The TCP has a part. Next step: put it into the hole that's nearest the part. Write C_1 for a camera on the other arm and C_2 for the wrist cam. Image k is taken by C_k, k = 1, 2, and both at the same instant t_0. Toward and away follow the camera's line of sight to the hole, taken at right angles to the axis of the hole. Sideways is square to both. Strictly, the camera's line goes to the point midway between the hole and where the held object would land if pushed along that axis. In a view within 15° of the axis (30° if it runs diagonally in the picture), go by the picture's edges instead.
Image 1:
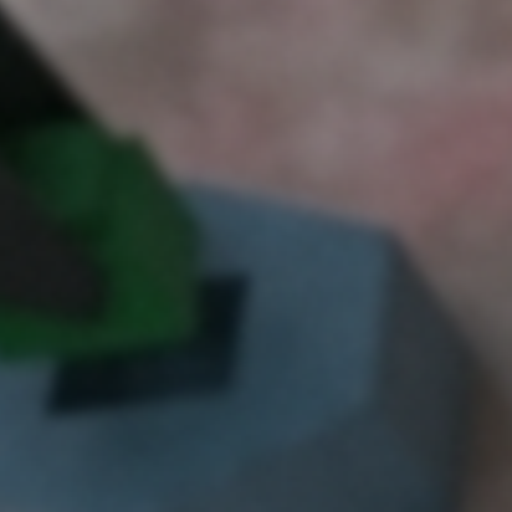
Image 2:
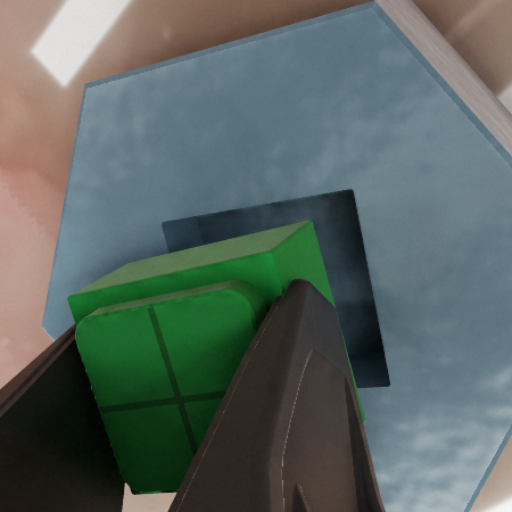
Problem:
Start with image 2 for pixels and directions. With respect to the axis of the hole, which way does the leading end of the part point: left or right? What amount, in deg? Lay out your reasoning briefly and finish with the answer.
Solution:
Leading end at [241, 339]
20 mm back along its center line: [192, 388]
If it were straight, that would be at [194, 395]
The difference has a component of 2.8 px left
At about 7.01 px/mm, that's 2.8 / 7.01 = 0.4 mm
Its back end leans asin(0.4 / 20) = 1° that way, so its leading end points right
Answer: Right, 1°
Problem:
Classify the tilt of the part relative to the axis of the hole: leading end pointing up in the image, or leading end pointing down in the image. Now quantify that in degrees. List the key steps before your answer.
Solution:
Leading end at [241, 339]
20 mm back along its center line: [192, 388]
If it were straight, that would be at [194, 395]
The difference has a component of 6.9 px up in the image
At about 6.48 px/mm, that's 6.9 / 6.48 = 1.1 mm
Its back end leans asin(1.1 / 20) = 3° that way, so its leading end points down in the image
Answer: Down, 3°
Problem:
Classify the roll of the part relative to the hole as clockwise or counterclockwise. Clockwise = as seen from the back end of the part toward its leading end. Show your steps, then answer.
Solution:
Across its leading end, its midline runs from [213, 242] to [268, 431]
Matched to the hole, that would run from [220, 241] to [261, 431]
So it's rolled about 4° counterclockwise
Answer: Counterclockwise
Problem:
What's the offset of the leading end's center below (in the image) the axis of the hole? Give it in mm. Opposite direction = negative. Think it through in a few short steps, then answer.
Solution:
Leading end at [241, 339], hole at [272, 302]
Gap along the axis ≈ 9.7 mm
Pushed straight in, it lands at [260, 316]
Its miss has a component of 16.4 px down in the image
Scale that way ≈ 5.54 px/mm
Offset = 16.4 / 5.54 = 3.0 mm
Answer: 3.0
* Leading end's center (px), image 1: [102, 292]
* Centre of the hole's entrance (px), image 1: [149, 342]
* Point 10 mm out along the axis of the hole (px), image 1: [112, 299]
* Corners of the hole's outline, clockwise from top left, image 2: [160, 222], [353, 188], [391, 386], [206, 396]
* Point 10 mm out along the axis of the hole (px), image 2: [254, 324]
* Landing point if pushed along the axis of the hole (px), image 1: [139, 334]
